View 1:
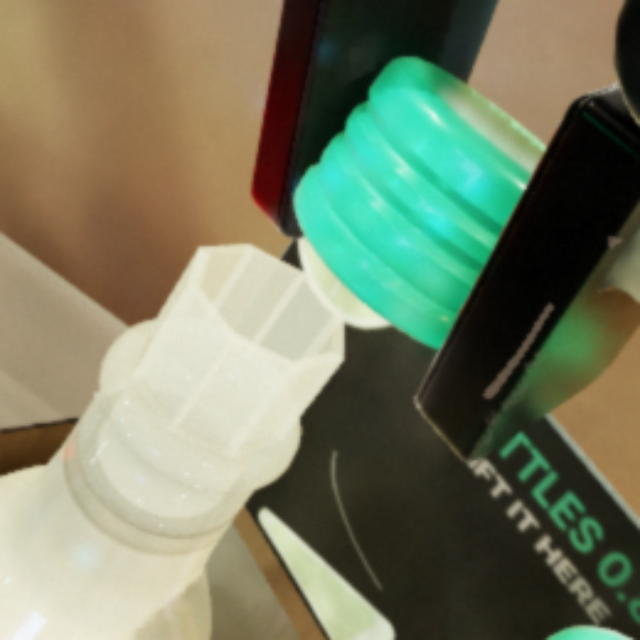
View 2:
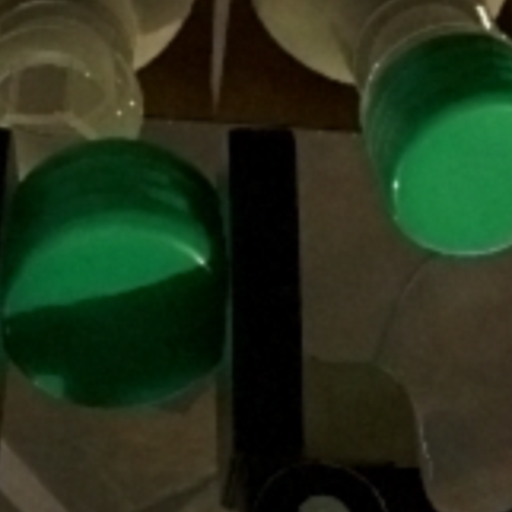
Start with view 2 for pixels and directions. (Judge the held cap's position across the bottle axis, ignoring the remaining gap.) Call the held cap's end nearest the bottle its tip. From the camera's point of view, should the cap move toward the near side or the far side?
Toward the far side.
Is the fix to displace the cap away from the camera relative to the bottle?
Yes
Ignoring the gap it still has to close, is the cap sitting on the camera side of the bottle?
Yes
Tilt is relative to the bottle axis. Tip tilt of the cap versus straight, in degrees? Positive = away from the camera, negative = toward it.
+5°
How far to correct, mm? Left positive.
8.8 mm
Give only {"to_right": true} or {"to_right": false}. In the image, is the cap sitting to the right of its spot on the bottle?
{"to_right": true}
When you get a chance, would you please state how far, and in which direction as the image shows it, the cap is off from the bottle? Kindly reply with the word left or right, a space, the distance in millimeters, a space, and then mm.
right 8.8 mm
